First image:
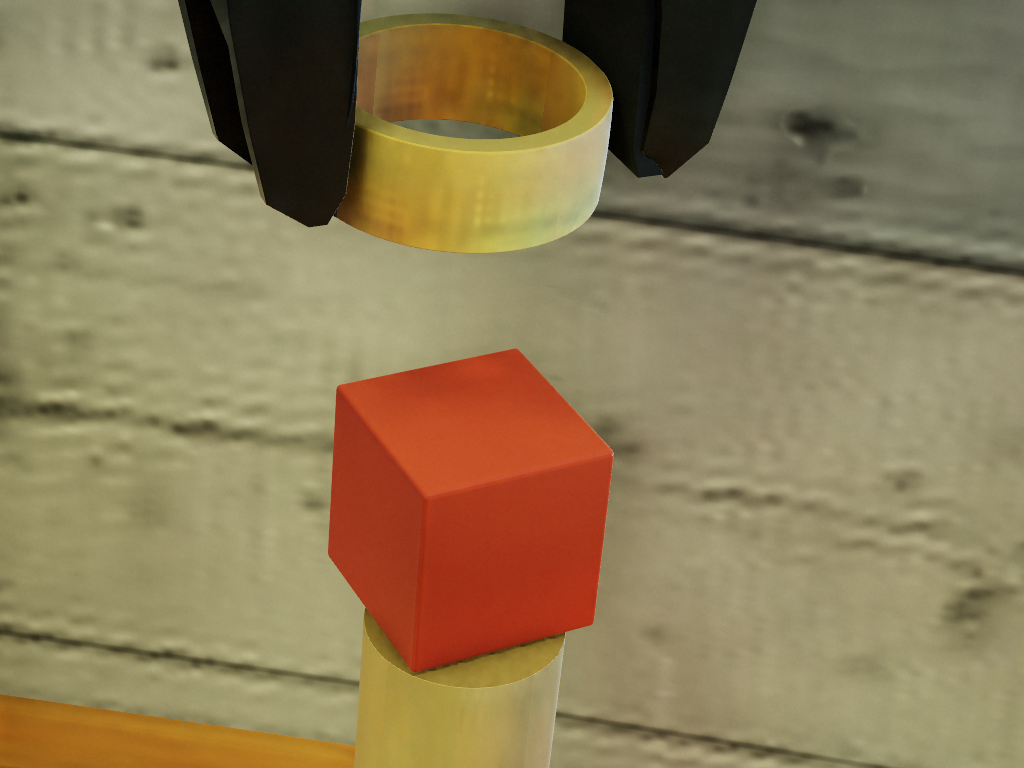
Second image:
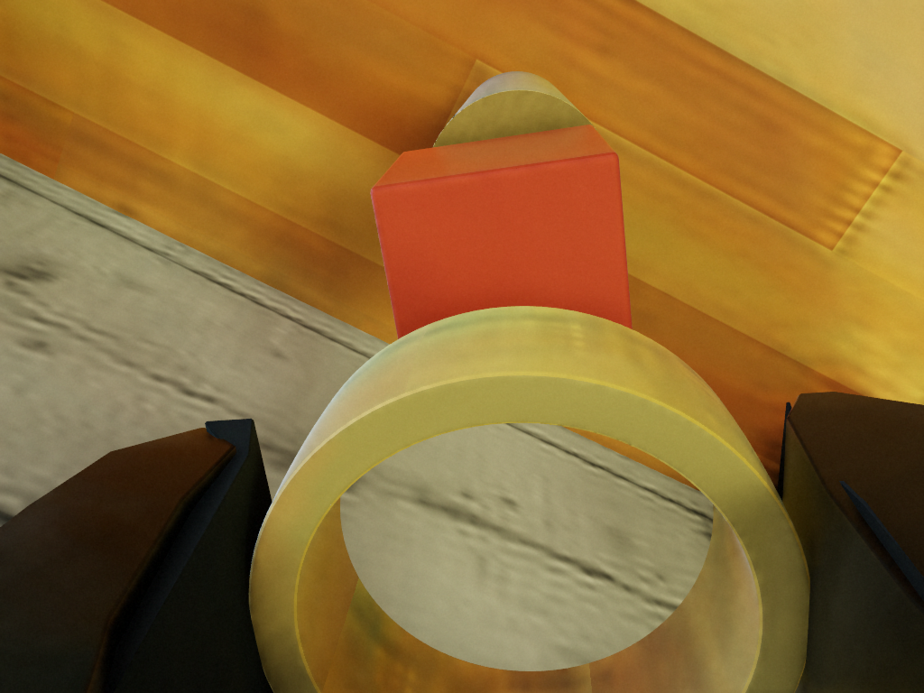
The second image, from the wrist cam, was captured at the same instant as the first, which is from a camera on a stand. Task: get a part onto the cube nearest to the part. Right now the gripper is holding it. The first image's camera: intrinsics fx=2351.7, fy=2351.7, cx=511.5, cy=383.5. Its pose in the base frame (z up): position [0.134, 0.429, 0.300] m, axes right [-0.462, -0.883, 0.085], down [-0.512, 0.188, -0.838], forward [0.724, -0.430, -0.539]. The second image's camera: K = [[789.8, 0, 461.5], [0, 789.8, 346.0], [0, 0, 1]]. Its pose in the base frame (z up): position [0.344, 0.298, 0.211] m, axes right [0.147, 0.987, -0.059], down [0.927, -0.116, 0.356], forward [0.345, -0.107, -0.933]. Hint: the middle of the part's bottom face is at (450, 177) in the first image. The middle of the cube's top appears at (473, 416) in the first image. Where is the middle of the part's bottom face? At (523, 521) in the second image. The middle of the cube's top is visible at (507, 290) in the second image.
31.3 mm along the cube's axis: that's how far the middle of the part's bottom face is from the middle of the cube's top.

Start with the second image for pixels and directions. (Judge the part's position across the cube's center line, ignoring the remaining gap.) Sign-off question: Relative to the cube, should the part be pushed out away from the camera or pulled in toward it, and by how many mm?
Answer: In toward the camera, 12.2 mm
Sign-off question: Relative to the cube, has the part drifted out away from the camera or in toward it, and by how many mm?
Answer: Out away from the camera, 12.2 mm
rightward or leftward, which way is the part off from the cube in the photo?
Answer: rightward
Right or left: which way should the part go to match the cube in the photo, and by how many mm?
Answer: Left, 1.5 mm
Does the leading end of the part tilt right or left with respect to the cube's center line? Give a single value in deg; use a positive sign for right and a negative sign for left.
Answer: 1
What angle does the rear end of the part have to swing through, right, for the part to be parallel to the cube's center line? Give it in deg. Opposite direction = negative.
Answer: 1
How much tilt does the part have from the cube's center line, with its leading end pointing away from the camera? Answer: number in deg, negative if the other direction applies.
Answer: 1
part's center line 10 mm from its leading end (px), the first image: (457, 111)
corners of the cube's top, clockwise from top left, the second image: (366, 186), (620, 150), (638, 387), (409, 412)
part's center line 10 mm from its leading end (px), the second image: (522, 591)
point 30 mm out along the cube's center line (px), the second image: (505, 391)
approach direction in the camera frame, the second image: [0.06, -0.36, 0.93]
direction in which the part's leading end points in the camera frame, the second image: [0.08, -0.34, 0.94]
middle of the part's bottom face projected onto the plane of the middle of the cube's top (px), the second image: (520, 382)
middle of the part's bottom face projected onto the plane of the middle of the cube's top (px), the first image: (435, 371)
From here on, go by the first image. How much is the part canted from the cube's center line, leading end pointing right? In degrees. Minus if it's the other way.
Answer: -1
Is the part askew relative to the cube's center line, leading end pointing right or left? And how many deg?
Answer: left, 1°
